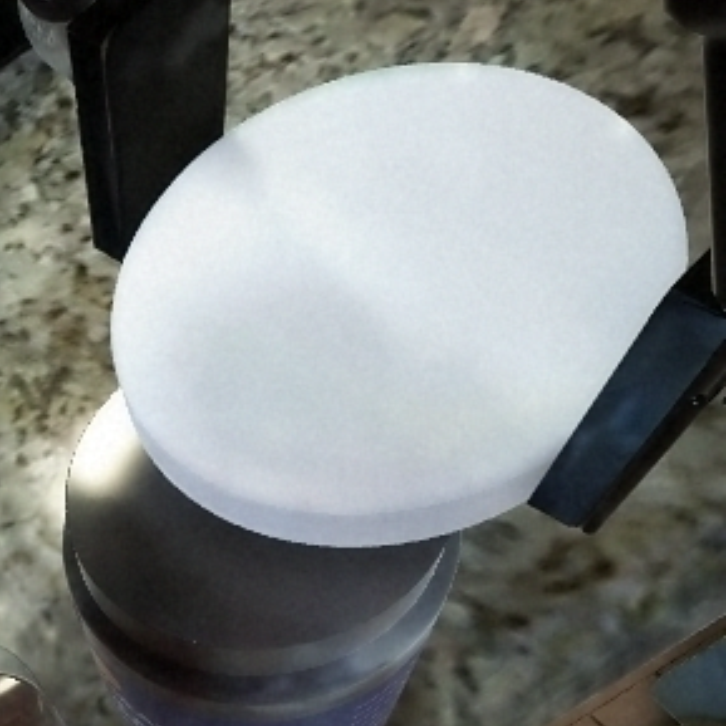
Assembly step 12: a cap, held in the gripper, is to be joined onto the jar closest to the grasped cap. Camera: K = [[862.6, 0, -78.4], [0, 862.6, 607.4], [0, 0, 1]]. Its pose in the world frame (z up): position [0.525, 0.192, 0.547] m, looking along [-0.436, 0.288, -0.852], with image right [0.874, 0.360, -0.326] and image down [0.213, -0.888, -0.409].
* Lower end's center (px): (359, 325)
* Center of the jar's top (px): (248, 476)
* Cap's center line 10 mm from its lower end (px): (364, 281)
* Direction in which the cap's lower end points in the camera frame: [0.39, 0.27, 0.88]
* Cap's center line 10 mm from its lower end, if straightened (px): (368, 271)
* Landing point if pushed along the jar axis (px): (347, 402)
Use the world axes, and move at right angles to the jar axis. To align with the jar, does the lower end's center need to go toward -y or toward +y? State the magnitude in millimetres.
15.7 mm -y
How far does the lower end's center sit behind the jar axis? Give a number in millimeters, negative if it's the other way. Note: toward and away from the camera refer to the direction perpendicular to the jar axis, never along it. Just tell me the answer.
13.7
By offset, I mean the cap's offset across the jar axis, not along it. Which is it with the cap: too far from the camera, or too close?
Too far from the camera, 13.7 mm.
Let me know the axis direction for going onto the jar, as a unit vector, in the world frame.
[0.00, 0.00, -1.00]
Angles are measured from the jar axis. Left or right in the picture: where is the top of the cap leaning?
Left
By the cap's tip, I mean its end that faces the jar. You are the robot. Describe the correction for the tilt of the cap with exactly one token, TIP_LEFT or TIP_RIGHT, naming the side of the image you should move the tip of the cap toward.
TIP_LEFT
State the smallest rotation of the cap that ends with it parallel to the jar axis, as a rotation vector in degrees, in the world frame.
[-9, 1, 0]
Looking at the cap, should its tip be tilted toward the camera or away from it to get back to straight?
toward
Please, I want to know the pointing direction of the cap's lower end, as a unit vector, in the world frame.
[0.01, 0.15, -0.99]
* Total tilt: 9°
